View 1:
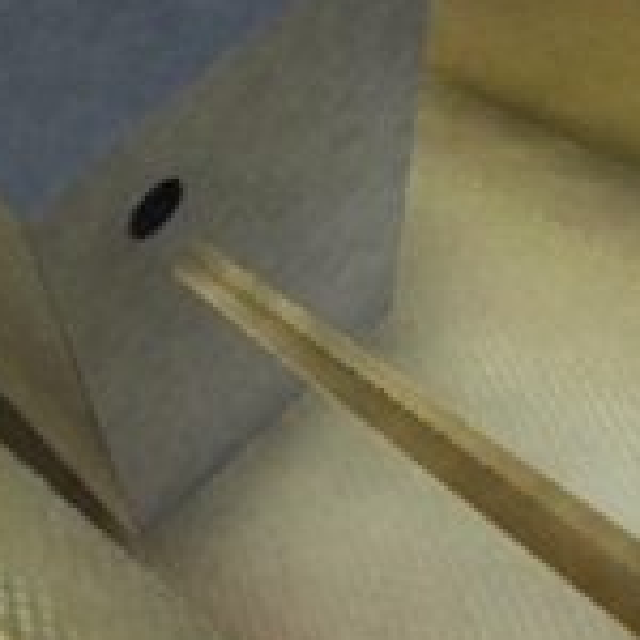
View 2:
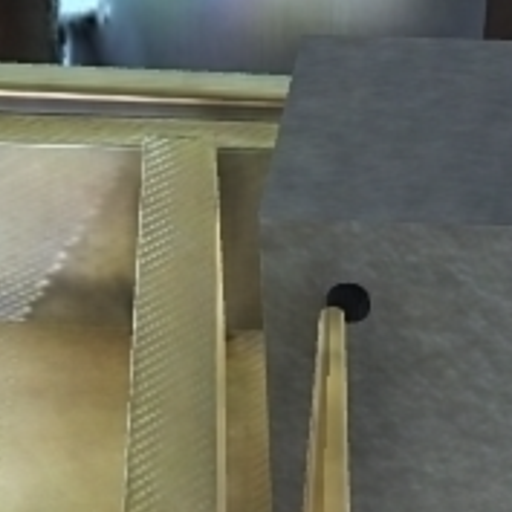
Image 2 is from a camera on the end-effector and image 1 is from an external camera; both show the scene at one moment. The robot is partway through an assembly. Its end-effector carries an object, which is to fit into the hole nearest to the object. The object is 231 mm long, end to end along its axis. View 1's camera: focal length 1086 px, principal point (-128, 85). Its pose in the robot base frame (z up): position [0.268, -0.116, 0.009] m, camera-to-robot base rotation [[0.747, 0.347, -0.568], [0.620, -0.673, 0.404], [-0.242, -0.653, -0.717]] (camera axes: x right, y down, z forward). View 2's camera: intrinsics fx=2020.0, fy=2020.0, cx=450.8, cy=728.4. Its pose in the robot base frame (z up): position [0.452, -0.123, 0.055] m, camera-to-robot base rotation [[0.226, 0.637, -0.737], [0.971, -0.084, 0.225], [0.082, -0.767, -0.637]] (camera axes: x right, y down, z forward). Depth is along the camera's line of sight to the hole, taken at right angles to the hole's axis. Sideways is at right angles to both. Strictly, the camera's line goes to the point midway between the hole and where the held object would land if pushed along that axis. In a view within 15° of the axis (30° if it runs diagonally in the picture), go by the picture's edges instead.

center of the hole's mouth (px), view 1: (156, 208)
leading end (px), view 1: (185, 256)
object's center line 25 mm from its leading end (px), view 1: (545, 519)
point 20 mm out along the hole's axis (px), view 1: (397, 401)
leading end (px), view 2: (332, 317)
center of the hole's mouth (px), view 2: (348, 303)
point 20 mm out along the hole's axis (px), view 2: (335, 389)
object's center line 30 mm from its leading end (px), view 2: (327, 460)
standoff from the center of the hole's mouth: 4.3 mm
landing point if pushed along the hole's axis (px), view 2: (335, 299)
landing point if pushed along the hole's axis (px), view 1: (140, 219)
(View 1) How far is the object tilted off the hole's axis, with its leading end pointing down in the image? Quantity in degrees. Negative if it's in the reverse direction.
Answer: 3
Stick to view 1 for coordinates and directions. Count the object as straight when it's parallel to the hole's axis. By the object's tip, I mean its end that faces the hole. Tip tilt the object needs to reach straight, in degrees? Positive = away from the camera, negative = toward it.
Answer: +2°
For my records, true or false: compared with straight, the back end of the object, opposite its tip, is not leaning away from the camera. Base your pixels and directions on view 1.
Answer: False
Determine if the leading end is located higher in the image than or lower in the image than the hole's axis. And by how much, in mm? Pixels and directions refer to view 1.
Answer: lower, 1.3 mm
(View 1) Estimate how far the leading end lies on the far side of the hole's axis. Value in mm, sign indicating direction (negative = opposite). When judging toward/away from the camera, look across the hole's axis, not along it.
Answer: -0.9
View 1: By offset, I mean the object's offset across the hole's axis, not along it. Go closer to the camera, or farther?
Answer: Farther.
